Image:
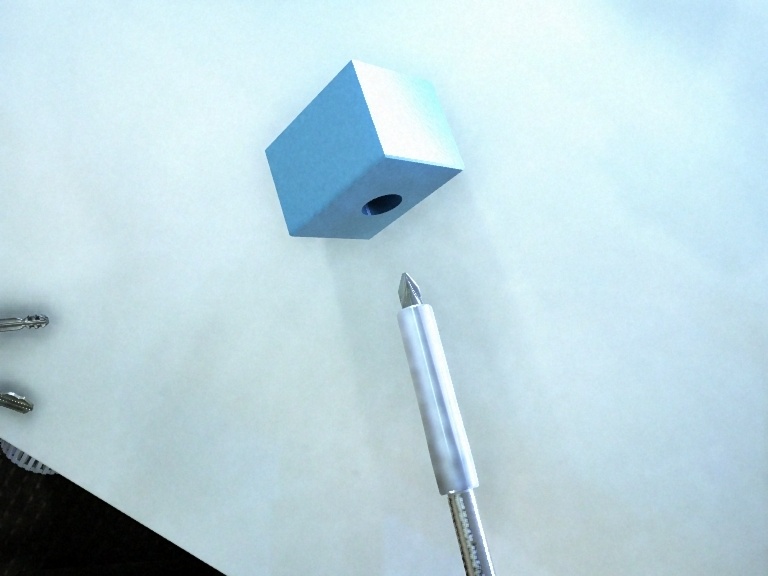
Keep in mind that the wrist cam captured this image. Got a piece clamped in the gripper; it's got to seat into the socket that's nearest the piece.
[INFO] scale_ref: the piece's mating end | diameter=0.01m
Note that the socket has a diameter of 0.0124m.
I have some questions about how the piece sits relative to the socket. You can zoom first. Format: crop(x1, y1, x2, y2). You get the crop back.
crop(270, 110, 550, 390)
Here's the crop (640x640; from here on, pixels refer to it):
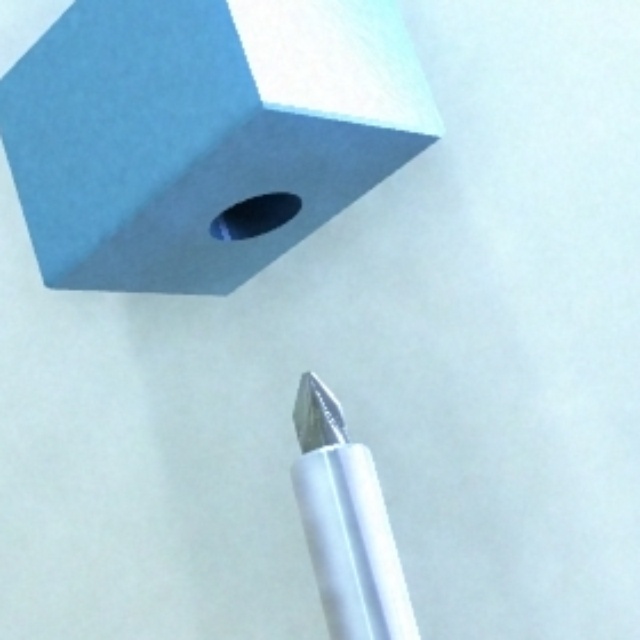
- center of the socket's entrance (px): (255, 217)
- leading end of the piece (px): (306, 372)
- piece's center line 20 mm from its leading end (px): (346, 528)
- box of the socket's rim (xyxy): [208, 192, 302, 240]
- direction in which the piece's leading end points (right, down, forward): [-0.22, -0.92, 0.31]
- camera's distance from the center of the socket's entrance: 20.0 cm
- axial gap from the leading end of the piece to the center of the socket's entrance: 22.3 mm
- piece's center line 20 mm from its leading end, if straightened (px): (358, 526)
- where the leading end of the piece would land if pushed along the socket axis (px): (252, 211)
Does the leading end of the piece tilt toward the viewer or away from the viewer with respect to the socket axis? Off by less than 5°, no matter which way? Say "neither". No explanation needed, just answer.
neither
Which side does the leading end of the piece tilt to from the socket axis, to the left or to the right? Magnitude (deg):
4° right
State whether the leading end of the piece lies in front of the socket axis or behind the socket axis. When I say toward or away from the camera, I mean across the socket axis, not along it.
in front
